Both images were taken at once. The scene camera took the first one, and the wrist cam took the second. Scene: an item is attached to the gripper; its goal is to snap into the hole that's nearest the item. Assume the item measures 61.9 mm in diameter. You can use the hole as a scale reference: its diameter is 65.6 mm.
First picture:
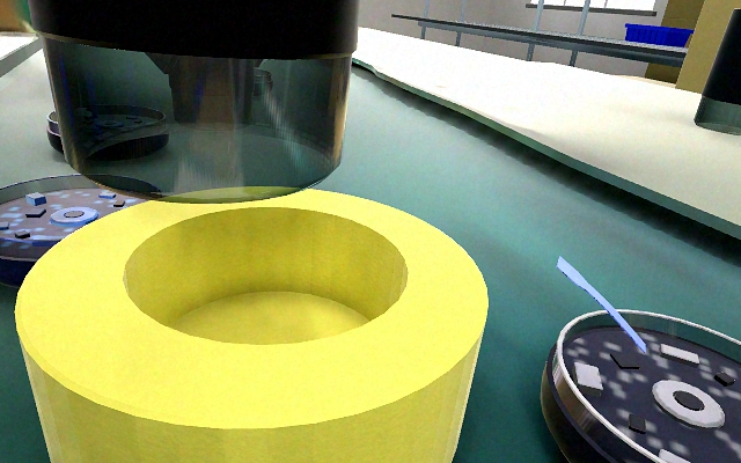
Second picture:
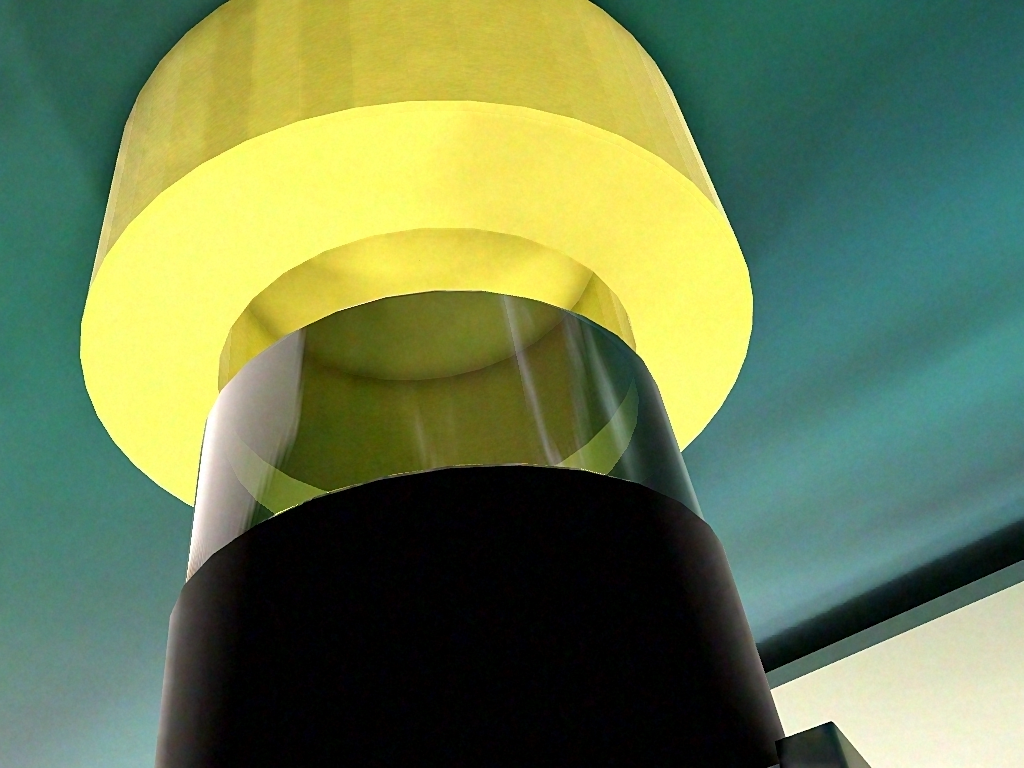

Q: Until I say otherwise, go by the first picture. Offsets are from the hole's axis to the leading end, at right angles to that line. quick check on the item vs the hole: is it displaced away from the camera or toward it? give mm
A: away from the camera, 8.2 mm
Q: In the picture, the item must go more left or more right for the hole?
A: More right
